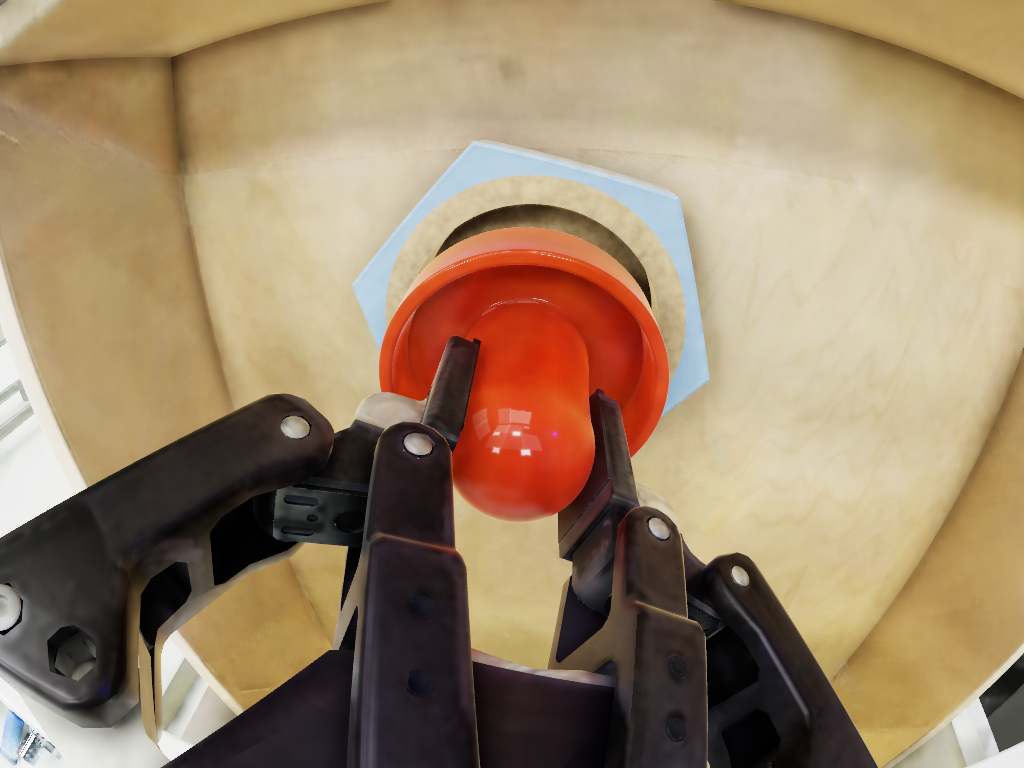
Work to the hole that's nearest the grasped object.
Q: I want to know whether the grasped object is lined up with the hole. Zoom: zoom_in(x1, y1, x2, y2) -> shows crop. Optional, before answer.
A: zoom_in(250, 80, 760, 590)
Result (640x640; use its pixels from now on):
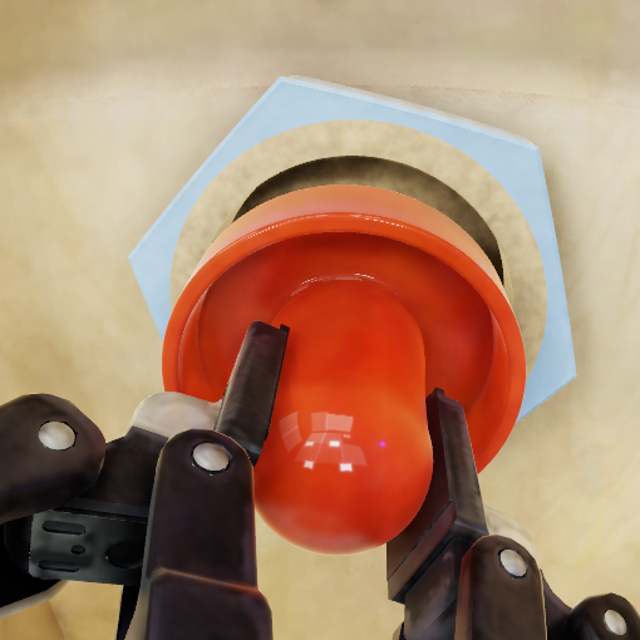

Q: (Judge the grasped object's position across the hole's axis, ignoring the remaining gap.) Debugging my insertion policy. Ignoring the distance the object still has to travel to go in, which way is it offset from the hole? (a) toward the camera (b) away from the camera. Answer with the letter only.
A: b

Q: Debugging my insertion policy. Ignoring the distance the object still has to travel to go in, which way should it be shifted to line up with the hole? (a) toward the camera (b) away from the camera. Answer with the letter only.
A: a
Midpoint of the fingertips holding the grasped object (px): (344, 394)

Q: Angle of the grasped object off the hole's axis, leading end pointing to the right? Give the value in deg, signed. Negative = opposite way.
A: -4

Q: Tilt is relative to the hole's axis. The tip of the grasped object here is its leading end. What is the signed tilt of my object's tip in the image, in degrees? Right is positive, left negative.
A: -4°
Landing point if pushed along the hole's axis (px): (349, 326)
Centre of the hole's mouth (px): (354, 315)
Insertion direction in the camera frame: [0.12, -0.47, 0.87]
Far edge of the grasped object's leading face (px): (317, 466)
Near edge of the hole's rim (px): (388, 159)
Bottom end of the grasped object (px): (345, 343)
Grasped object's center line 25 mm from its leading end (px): (340, 408)

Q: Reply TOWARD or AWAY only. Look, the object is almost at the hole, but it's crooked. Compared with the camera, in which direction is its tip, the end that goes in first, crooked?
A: TOWARD
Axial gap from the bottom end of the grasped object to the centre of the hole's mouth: 10 mm
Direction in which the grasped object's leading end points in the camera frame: [0.06, -0.55, 0.83]
